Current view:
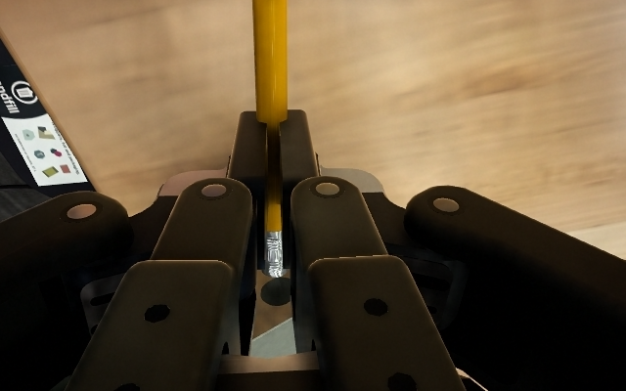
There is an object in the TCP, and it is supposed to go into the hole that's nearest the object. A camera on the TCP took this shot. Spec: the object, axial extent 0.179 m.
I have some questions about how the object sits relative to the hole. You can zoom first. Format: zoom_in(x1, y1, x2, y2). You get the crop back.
zoom_in(190, 180, 350, 340)
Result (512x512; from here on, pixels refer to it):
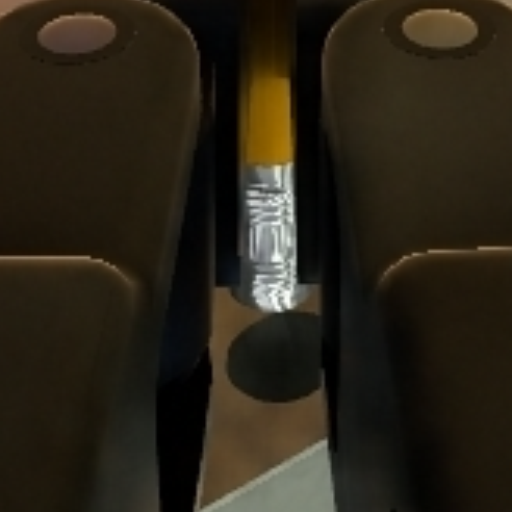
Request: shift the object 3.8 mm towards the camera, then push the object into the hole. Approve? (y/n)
No. Tilt the object's rear end 11.0° left and 6.3° towards the camera, pivoting on its leading end. Then make that move, and slide it straight in.
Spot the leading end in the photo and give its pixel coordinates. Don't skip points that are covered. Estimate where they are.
(270, 287)
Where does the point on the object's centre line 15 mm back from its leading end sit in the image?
(268, 147)
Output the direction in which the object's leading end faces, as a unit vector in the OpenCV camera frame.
[-0.03, 0.87, 0.49]
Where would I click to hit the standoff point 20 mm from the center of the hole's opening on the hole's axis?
(240, 194)
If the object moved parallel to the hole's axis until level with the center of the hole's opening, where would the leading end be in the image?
(280, 323)
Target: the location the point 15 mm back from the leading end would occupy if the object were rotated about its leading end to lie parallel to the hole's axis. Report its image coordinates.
(238, 165)
